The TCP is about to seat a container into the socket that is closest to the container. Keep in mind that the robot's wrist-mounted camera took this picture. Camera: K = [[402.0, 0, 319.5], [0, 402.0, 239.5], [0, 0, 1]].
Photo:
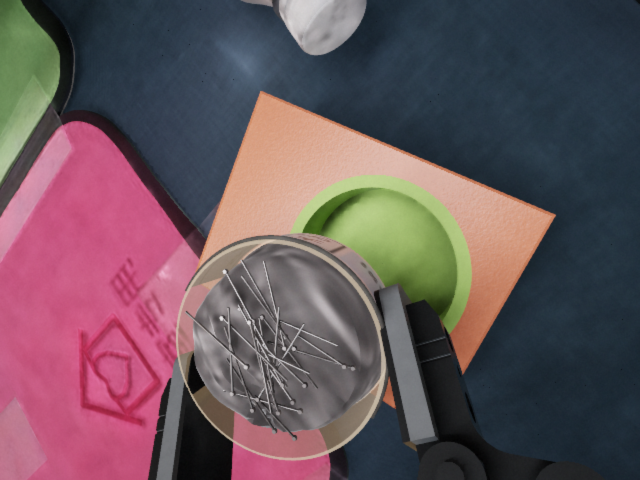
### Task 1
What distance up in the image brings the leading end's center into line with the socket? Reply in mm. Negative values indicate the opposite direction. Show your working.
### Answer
Leading end at [303, 324], socket at [369, 270]
Gap along the axis ≈ 30.3 mm
Pushed straight in, it lands at [335, 302]
Its miss has a component of 34.8 px down in the image
Scale that way ≈ 2.61 px/mm
Offset = 34.8 / 2.61 = 13.3 mm
Answer: 13.3
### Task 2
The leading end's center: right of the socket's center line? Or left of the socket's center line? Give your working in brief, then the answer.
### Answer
Leading end at [303, 324], socket at [369, 270]
Gap along the axis ≈ 30.3 mm
Pushed straight in, it lands at [335, 302]
Its miss has a component of 33.9 px left
Scale that way ≈ 2.54 px/mm
Offset = 33.9 / 2.54 = 13.3 mm
Answer: Left
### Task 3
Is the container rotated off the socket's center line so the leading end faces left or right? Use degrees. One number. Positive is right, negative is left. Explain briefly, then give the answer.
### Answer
Leading end at [303, 324]
30 mm back along its center line: [263, 358]
If it were straight, that would be at [253, 358]
The difference has a component of 10.6 px right
At about 3.58 px/mm, that's 10.6 / 3.58 = 3.0 mm
Its rear end leans asin(3.0 / 30) = 6° that way, so its leading end points left
Answer: -6
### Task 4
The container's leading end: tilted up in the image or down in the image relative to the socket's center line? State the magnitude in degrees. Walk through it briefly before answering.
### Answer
Leading end at [303, 324]
30 mm back along its center line: [263, 358]
If it were straight, that would be at [253, 358]
The difference has a component of 0.9 px up in the image
At about 3.94 px/mm, that's 0.9 / 3.94 = 0.2 mm
Its rear end leans asin(0.2 / 30) = 0° that way
Answer: 0 degrees
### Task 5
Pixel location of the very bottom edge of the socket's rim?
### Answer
[368, 351]
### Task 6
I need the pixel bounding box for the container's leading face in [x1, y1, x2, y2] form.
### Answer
[221, 233, 396, 413]
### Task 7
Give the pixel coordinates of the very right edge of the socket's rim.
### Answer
[457, 276]
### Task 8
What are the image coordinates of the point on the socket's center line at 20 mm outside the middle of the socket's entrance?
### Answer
[353, 280]
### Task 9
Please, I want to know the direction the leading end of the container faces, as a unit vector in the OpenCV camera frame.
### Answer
[0.28, -0.08, 0.96]
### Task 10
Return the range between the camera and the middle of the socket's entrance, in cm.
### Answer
15.1 cm
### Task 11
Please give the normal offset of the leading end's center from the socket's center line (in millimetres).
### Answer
18.9
